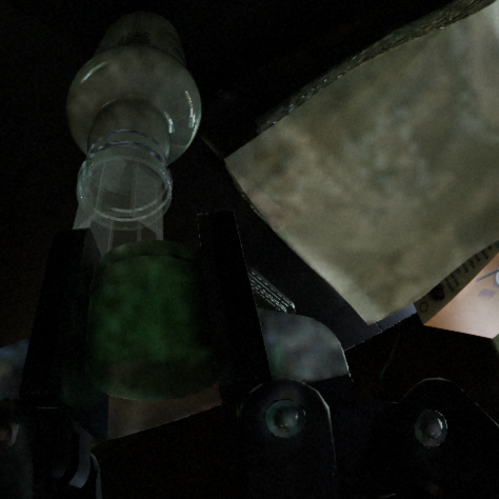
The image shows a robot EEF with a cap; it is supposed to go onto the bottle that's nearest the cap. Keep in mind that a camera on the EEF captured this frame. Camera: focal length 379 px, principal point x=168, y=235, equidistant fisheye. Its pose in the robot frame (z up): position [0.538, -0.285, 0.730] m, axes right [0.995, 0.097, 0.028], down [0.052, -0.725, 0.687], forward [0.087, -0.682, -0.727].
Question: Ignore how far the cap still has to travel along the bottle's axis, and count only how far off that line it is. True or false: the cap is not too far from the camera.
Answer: False
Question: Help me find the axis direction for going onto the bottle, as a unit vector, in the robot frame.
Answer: [0.00, 0.00, -1.00]
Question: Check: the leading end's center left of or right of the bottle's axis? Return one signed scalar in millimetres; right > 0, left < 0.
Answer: 7
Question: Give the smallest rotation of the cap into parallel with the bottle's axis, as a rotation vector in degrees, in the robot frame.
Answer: [-3, -1, 0]
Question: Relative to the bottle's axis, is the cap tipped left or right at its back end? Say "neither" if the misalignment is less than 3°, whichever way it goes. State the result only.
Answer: neither
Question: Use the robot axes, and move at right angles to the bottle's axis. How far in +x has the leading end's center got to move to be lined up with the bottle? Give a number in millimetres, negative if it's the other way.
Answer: -7
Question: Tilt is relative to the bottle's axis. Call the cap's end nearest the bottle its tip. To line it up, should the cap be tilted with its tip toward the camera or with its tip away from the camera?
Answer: Tilt it 3° with its tip away from the camera.
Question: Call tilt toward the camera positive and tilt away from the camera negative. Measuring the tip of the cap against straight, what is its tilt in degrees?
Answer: +3°
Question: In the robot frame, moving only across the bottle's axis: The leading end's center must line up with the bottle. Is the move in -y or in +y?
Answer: +y
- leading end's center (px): x=152, y=279
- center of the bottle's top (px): x=118, y=246
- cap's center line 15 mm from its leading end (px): x=153, y=343
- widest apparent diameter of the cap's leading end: 119 px
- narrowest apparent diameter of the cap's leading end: 71 px
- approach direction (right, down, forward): [-0.03, -0.69, 0.73]
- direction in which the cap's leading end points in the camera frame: [-0.04, -0.73, 0.68]
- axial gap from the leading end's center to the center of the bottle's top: 6 mm
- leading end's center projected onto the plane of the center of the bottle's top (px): x=152, y=257
